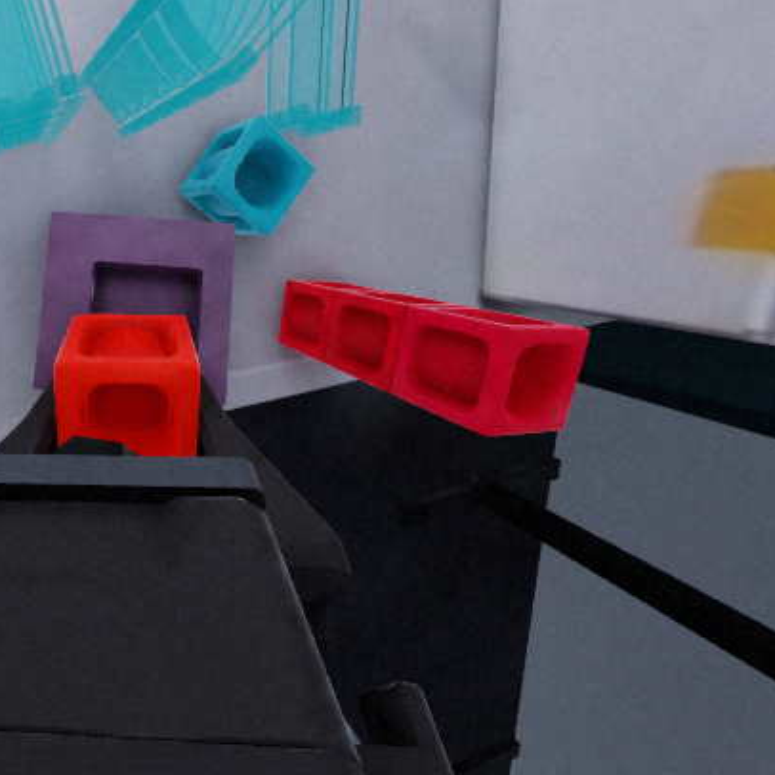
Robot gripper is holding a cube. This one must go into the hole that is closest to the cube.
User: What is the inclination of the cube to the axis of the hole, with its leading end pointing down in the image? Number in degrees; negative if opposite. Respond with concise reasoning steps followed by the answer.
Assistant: Leading end at (129, 363)
30 mm back along its center line: (127, 404)
If it were straight, that would be at (128, 366)
The difference has a component of 38.8 px down in the image
At about 2.99 px/mm, that's 38.8 / 2.99 = 13.0 mm
Its rear end leans asin(13.0 / 30) = 26° that way, so its leading end points up in the image
Answer: -26
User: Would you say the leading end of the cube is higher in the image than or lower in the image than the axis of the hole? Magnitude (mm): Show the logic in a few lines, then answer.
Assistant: Leading end at (129, 363), hole at (143, 319)
Gap along the axis ≈ 12.2 mm
Pushed straight in, it lands at (129, 363)
Its miss has a component of 43.5 px down in the image
Scale that way ≈ 2.29 px/mm
Offset = 43.5 / 2.29 = 19.0 mm
Answer: 19.0 mm lower
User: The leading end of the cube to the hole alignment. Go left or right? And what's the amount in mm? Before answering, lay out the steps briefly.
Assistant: Leading end at (129, 363), hole at (143, 319)
Gap along the axis ≈ 12.2 mm
Pushed straight in, it lands at (129, 363)
Its miss has a component of 14.1 px left
Scale that way ≈ 2.28 px/mm
Offset = 14.1 / 2.28 = 6.2 mm
Answer: 6.2 mm right
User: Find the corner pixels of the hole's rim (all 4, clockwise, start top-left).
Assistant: (93, 260), (203, 268), (196, 381), (83, 370)
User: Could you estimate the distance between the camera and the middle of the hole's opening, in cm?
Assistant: 18.8 cm
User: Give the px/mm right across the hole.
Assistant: 2.3
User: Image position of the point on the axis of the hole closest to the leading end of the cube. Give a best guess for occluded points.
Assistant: (144, 317)
